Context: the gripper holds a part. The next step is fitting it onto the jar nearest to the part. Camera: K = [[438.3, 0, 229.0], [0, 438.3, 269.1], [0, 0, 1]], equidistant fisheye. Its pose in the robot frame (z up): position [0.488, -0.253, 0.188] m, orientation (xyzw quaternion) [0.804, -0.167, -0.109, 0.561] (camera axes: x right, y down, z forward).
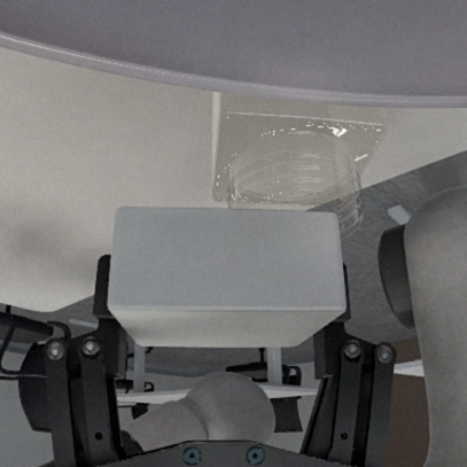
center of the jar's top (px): (297, 225)
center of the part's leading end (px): (222, 249)
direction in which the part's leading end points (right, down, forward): [-0.01, -0.95, 0.32]
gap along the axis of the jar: 12.5 mm
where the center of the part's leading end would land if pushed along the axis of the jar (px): (221, 213)
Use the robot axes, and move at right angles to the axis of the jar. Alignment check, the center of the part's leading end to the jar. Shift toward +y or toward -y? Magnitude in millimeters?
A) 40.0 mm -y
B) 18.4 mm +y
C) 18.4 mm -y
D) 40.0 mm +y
C
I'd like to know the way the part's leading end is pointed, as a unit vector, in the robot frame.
[0.02, 0.03, -1.00]
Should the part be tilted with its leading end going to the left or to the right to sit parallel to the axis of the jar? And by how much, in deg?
0°
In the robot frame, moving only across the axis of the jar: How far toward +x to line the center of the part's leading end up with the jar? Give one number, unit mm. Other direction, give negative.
20.0
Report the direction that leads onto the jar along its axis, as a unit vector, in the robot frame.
[0.00, 0.00, -1.00]
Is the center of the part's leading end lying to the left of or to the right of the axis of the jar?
left
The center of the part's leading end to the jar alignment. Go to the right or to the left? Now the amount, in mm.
24.7 mm right
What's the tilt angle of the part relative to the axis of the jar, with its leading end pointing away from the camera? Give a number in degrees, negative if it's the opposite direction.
-2
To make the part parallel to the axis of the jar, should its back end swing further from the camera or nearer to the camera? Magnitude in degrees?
2° nearer
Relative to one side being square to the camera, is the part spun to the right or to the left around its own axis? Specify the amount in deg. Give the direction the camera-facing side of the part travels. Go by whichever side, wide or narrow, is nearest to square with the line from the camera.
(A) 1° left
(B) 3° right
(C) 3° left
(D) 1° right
B
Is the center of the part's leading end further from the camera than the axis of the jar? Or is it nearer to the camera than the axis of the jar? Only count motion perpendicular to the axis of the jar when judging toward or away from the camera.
nearer
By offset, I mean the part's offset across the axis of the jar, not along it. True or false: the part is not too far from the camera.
True
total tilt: 2°
